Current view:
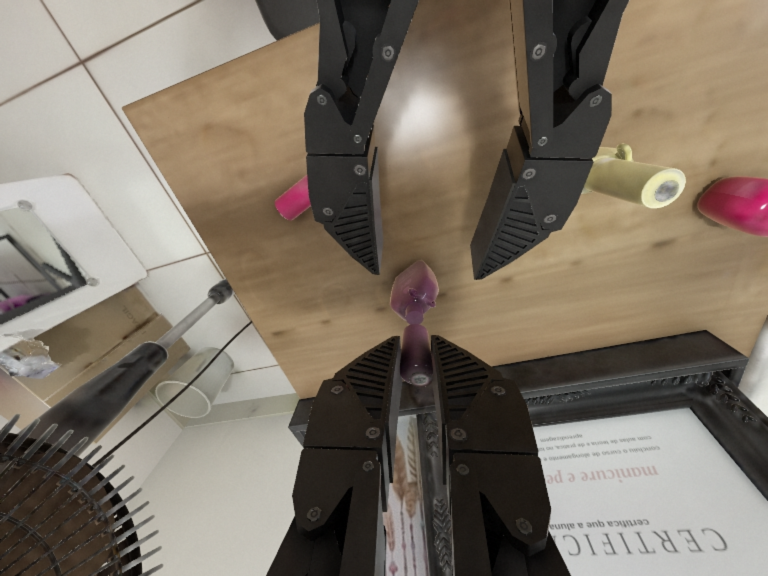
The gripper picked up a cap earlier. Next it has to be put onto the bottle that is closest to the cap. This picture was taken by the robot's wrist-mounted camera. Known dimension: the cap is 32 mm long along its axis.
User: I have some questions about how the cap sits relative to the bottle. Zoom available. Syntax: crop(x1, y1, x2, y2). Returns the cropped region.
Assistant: crop(350, 280, 450, 380)
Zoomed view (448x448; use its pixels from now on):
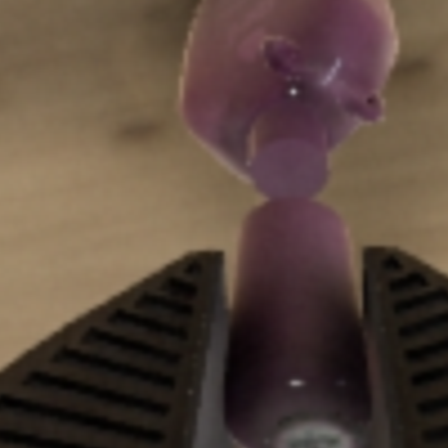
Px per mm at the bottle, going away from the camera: 5.7
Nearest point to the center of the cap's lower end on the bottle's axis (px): [292, 237]
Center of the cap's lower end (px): [293, 238]
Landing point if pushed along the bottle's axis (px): [290, 172]
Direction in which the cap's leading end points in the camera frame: [0.08, -0.53, 0.84]
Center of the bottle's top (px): [289, 171]
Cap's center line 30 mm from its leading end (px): [297, 414]
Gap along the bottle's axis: 15.1 mm

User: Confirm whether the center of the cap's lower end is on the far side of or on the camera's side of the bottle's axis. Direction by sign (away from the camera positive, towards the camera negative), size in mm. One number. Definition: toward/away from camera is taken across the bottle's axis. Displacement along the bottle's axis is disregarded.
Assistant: 0.2
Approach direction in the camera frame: [0.07, -0.49, 0.87]

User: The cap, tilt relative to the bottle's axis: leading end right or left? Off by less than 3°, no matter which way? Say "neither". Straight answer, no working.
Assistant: neither
